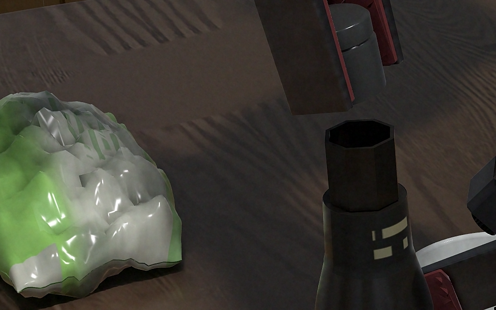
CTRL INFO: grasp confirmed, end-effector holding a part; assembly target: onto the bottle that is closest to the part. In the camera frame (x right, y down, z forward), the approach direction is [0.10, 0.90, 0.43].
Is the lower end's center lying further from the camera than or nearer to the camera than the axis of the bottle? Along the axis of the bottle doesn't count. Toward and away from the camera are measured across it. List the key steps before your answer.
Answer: Lower end at (341, 91), bottle at (359, 133)
Gap along the axis ≈ 18.2 mm
Pushed straight on, it lands at (345, 139)
Its miss has a component of 4.3 px nearer to the camera
Scale that way ≈ 1.22 px/mm
Offset = 4.3 / 1.22 = 3.5 mm
Final answer: nearer
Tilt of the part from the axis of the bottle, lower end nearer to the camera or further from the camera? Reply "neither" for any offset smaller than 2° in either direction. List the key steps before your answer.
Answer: If it were straight, the part would be seen about 66° from end-on
It's seen about 70° from end-on
Its tail end leans 70 - 66 = 4° further from the camera, so its lower end points nearer to the camera
Final answer: nearer
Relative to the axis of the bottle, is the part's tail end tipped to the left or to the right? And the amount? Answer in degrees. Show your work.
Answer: Lower end at (341, 91)
10 mm back along its center line: (335, 64)
If it were straight, that would be at (339, 64)
The difference has a component of 3.7 px to the left
At about 2.94 px/mm, that's 3.7 / 2.94 = 1.3 mm
Its tail end leans asin(1.3 / 10) = 7° that way, so its lower end points to the right
Final answer: 7° left
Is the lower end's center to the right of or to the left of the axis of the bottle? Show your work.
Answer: Lower end at (341, 91), bottle at (359, 133)
Gap along the axis ≈ 18.2 mm
Pushed straight on, it lands at (345, 139)
Its miss has a component of 14.3 px to the left
Scale that way ≈ 2.89 px/mm
Offset = 14.3 / 2.89 = 4.9 mm
Final answer: left
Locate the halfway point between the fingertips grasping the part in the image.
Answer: (348, 84)
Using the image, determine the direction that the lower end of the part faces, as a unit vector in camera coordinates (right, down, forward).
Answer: [0.22, 0.90, 0.36]
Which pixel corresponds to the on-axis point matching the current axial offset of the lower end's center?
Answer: (355, 86)
